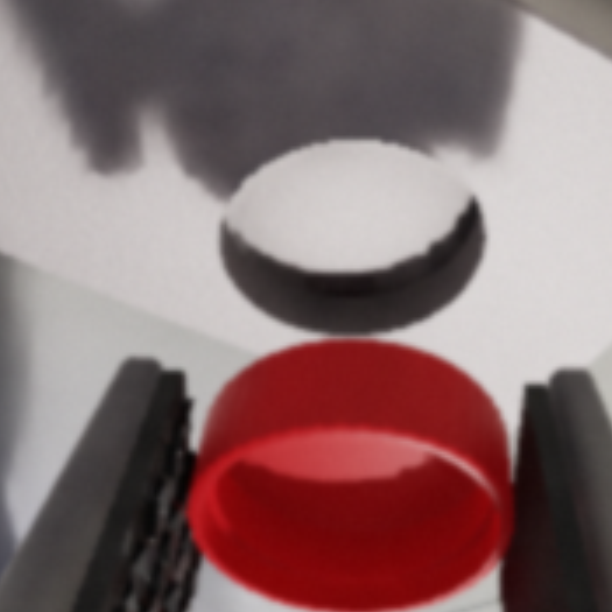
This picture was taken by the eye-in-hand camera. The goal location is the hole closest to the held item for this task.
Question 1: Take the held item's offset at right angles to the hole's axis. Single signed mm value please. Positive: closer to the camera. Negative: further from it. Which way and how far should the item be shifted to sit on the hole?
2.1
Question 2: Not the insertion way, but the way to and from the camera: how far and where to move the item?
2.1 mm closer to the camera
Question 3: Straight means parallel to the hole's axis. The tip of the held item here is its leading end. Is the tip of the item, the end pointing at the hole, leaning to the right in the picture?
Yes
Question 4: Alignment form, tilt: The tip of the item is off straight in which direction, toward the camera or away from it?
The tip is off straight by 5° away from the camera.
